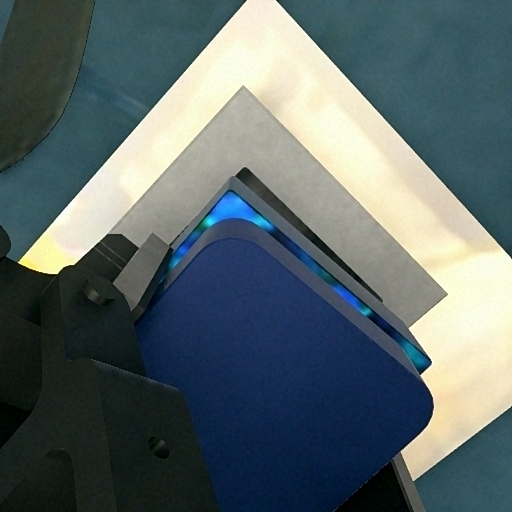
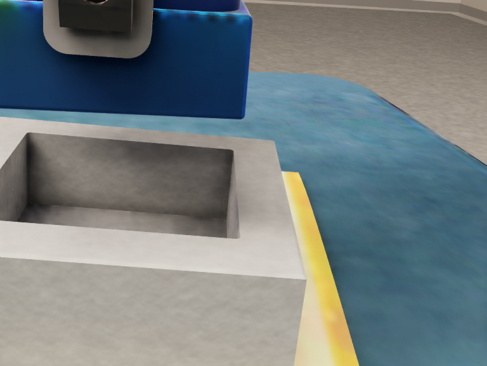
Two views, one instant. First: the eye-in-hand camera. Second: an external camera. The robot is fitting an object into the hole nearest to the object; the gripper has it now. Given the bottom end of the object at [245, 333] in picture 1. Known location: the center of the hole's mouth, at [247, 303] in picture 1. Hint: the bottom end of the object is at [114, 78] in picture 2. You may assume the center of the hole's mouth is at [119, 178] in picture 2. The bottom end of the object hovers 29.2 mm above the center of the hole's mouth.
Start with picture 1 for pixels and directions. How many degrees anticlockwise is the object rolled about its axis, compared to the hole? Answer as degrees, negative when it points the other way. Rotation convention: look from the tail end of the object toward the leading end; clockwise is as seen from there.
3
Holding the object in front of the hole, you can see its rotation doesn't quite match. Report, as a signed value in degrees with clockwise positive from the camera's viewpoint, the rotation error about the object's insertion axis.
-3 degrees
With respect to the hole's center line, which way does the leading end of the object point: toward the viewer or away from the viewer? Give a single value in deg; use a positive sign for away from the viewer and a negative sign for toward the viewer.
2
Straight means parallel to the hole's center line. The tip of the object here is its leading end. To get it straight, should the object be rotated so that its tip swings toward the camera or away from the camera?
Toward the camera
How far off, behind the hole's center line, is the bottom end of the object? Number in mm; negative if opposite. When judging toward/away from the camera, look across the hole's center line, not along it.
-3.6
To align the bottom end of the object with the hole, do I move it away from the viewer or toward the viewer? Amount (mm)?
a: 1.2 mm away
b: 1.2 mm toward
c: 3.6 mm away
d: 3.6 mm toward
c
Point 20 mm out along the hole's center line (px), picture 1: [247, 330]
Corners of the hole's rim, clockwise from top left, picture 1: [244, 165], [384, 301], [250, 419], [110, 305]
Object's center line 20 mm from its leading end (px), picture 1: [245, 369]
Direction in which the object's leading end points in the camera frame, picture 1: [-0.02, -0.29, 0.96]
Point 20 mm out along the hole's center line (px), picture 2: [122, 109]
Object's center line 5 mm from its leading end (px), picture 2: [114, 59]
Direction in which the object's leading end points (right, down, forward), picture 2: [-0.08, 0.92, 0.38]
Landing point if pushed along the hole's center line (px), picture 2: [109, 181]
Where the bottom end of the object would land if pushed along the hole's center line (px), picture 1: [246, 293]
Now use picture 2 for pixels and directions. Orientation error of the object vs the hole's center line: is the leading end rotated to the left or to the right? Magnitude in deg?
2° right
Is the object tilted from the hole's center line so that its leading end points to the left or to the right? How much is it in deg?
2° right
